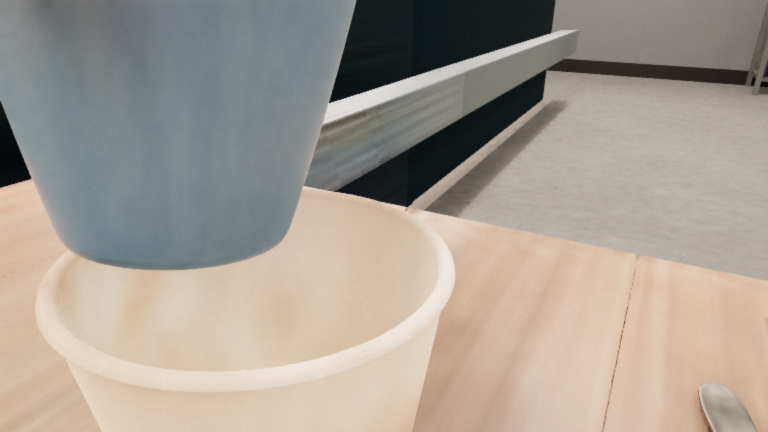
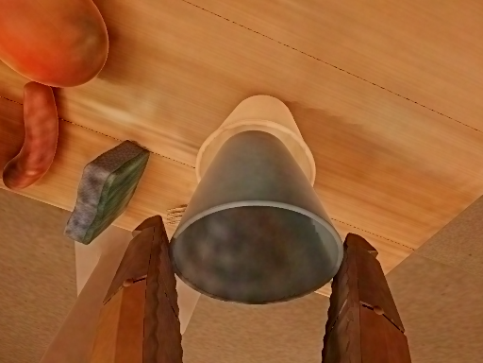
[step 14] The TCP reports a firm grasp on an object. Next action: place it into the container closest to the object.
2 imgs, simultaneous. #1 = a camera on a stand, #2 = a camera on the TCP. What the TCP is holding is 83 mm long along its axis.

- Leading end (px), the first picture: (181, 231)
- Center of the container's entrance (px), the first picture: (259, 252)
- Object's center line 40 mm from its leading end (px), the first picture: (177, 50)
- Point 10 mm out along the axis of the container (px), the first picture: (255, 212)
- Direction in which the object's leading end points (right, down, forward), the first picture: [-0.10, 0.95, 0.31]
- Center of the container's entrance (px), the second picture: (253, 177)
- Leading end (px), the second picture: (253, 159)
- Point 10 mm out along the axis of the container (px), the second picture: (252, 185)
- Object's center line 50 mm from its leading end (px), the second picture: (254, 212)
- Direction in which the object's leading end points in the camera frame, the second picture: [0.02, -0.65, 0.76]
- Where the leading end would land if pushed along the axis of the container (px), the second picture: (253, 156)
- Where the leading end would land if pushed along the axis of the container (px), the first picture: (183, 248)

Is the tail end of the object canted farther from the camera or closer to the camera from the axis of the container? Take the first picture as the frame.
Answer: Farther

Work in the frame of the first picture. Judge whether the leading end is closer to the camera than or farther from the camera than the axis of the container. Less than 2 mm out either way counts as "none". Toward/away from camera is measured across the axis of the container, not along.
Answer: Farther

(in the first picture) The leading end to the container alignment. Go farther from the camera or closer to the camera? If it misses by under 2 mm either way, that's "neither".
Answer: Closer

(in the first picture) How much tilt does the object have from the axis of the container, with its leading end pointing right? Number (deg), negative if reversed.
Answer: -6

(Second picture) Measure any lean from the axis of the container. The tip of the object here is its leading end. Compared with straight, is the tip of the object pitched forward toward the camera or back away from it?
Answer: The tip is pitched forward toward the camera.

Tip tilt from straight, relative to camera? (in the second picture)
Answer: 4° toward the camera.

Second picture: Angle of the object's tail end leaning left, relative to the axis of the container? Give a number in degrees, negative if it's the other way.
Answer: -6

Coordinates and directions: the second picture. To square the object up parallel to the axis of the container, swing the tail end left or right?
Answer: Left
